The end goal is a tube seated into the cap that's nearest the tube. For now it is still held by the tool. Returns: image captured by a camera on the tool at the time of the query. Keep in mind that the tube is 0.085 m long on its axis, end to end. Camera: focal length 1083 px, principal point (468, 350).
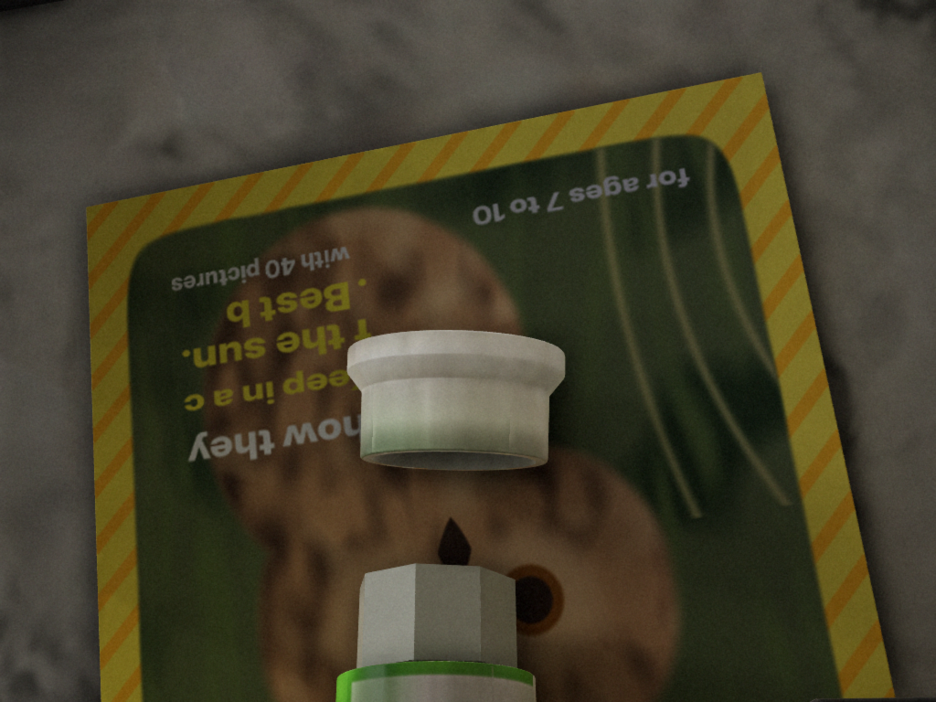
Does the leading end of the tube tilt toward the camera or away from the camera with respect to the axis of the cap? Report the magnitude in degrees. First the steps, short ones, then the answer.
If it were straight, the tube would be seen about 90° from end-on
It's seen about 76° from end-on
Its tail end leans 90 - 76 = 14° toward the camera, so its leading end points away from the camera
Final answer: Away, 14 deg
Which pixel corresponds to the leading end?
(436, 583)
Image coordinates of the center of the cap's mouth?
(454, 461)
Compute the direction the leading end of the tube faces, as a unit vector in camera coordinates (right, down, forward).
[-0.01, -0.90, 0.45]
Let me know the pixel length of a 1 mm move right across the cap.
6.5
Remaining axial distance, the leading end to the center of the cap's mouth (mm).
18.5 mm
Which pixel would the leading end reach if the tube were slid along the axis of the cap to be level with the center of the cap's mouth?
(439, 460)
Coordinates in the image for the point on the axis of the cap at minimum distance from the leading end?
(451, 584)
